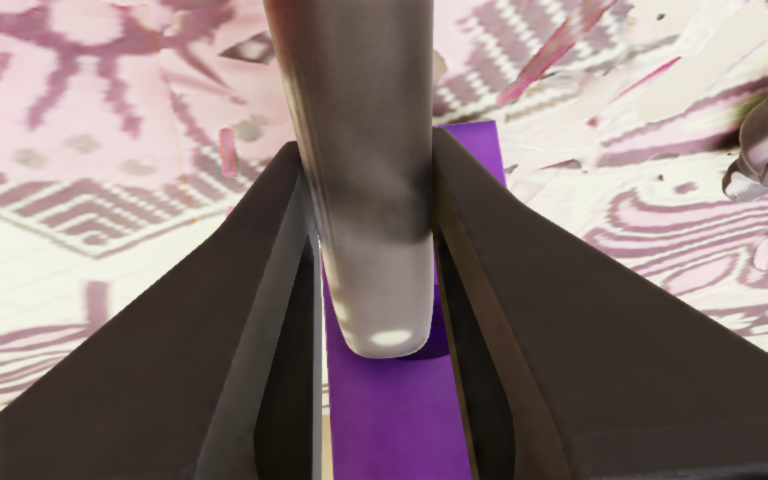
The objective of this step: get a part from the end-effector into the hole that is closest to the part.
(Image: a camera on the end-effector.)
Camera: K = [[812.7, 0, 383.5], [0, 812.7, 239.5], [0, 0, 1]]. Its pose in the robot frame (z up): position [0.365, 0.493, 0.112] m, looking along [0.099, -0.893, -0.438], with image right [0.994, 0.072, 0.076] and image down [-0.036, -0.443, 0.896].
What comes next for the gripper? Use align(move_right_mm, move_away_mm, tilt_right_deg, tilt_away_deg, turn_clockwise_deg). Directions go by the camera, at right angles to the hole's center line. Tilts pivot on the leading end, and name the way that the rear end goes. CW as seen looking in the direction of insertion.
align(6.9, 1.5, 0, -1, 0)

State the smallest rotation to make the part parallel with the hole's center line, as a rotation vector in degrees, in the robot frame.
[1, 0, 0]

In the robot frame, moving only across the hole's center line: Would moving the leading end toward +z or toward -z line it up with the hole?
-z

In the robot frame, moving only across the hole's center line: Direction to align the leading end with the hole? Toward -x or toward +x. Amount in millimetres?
+x, 6.9 mm

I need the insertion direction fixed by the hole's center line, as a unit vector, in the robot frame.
[0.12, -0.99, 0.00]
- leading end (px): (386, 325)
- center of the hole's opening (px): (418, 321)
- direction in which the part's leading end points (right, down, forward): [0.04, 0.45, 0.89]
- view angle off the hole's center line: 20°
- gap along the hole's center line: 3.2 mm
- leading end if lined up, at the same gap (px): (418, 316)
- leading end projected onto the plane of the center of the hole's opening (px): (387, 330)
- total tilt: 1°
